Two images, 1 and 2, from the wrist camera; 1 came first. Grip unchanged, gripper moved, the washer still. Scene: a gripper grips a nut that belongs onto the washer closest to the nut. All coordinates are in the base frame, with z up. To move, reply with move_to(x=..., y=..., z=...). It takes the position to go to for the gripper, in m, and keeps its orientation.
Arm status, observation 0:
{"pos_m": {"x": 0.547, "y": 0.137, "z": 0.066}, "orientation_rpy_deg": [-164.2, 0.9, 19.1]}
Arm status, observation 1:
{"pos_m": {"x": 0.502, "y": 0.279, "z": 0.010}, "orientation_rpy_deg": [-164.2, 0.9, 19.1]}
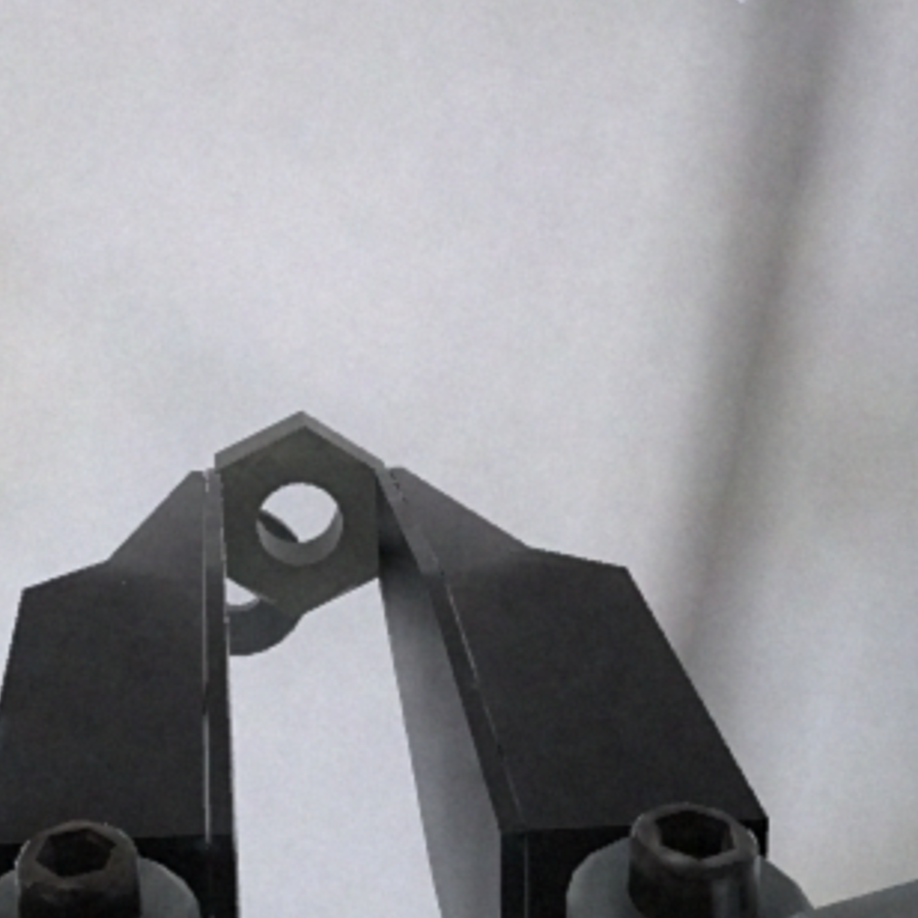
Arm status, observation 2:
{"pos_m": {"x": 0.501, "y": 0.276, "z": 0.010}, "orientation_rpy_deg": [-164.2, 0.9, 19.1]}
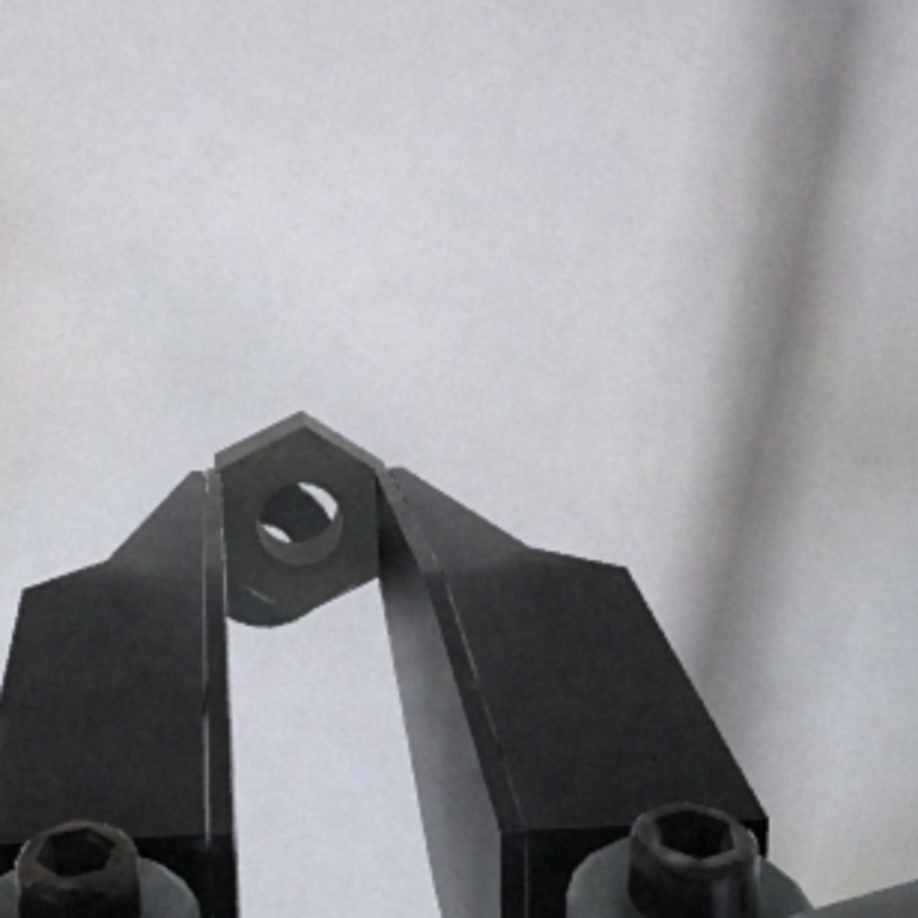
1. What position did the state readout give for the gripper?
{"x": 0.501, "y": 0.276, "z": 0.010}
